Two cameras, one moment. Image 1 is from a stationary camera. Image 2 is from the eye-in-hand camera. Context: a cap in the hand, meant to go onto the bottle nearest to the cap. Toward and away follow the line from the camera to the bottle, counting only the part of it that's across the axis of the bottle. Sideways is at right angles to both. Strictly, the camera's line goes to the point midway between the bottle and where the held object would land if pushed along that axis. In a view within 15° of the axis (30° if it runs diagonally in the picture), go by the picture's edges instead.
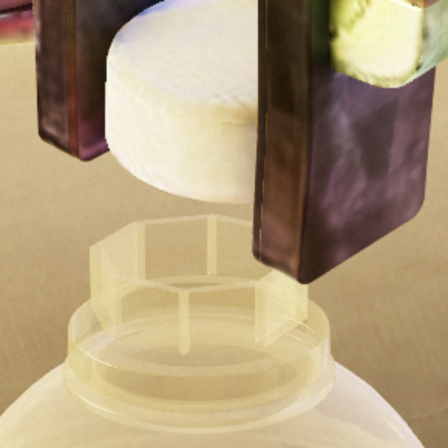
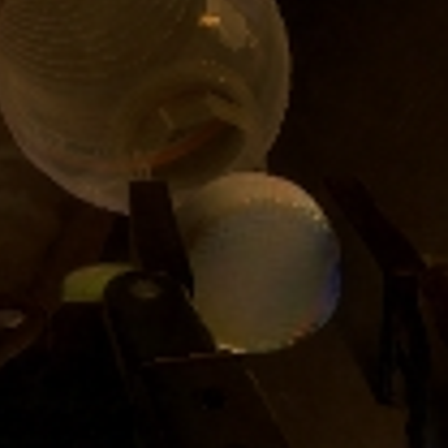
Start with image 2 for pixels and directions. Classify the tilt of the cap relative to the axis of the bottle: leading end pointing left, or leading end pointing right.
right
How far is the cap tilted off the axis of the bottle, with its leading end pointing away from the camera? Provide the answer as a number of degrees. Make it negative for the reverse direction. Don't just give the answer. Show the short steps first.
If it were straight, the cap would be seen about 41° from end-on
It's seen about 29° from end-on
Its tail end leans 41 - 29 = 12° toward the camera, so its leading end points away from the camera
=> 12
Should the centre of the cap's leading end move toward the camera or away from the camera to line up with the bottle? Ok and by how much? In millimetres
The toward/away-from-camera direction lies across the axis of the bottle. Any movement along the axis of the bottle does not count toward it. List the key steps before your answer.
Image 2: leading end at (246, 249), bottle at (205, 169)
Image 1: leading end at (236, 133), bottle at (198, 252)
Let g be the gap along the axis, d the offset away from image 2's camera, and s the offset to the right in image 2
s ≈ -1.3 mm
In image 2 it looks 15.4 mm out along the axis: 0.58 g + 0.81 d + 0.01 s = 15.4
In image 1 it looks 13.1 mm out along the axis: 0.93 g + 0.35 d + 0.09 s = 13.1
Solving: g = 9.7 mm, d = 12.1 mm
=> toward, 12.1 mm
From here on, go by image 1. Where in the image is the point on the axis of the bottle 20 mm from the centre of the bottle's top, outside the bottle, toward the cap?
(196, 75)
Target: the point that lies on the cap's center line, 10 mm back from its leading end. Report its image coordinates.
(238, 54)
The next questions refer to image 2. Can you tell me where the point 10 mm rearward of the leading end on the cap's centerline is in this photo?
(258, 278)
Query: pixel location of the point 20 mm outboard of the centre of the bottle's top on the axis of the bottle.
(245, 232)
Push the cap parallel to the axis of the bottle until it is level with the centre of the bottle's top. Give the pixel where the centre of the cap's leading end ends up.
(228, 219)
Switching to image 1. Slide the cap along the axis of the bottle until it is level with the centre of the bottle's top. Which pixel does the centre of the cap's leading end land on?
(236, 215)
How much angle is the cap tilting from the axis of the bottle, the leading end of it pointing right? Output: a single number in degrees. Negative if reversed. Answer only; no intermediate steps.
-1
